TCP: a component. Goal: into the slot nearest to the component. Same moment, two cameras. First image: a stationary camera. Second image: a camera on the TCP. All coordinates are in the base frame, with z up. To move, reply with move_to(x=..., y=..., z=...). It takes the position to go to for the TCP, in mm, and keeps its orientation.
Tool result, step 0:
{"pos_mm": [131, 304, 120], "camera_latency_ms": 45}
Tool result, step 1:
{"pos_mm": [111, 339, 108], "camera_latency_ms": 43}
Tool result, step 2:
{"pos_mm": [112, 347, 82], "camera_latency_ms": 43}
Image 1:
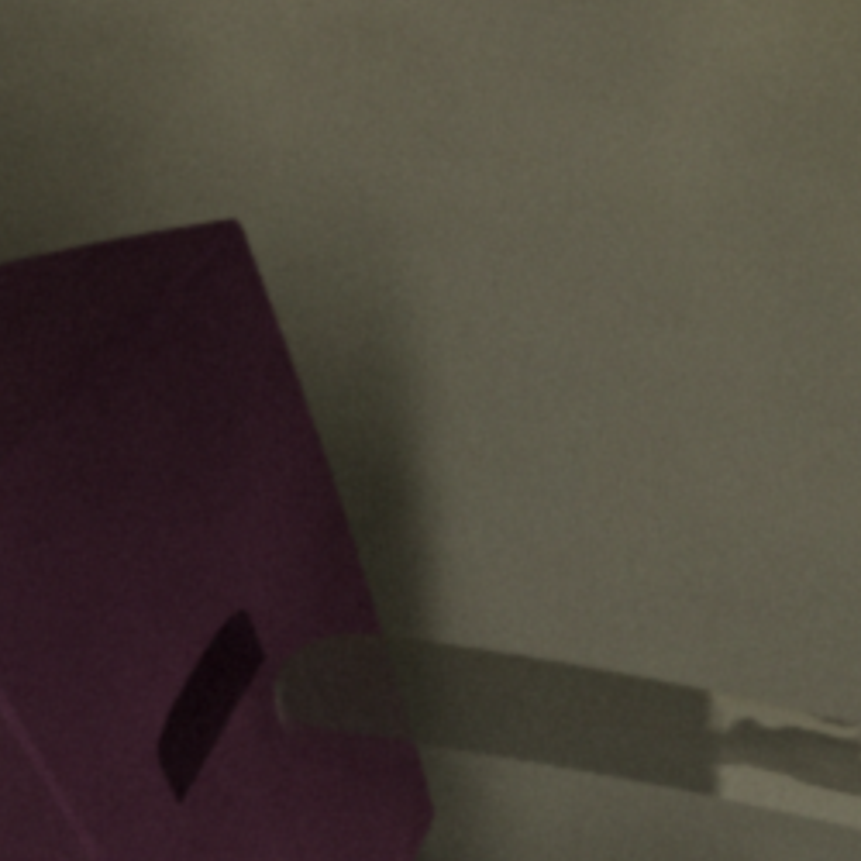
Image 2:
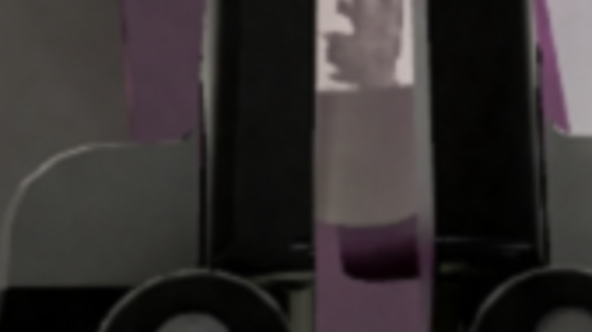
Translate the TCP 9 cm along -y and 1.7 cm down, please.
move_to(x=112, y=257, z=65)
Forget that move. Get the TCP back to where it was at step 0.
move_to(x=131, y=304, z=120)
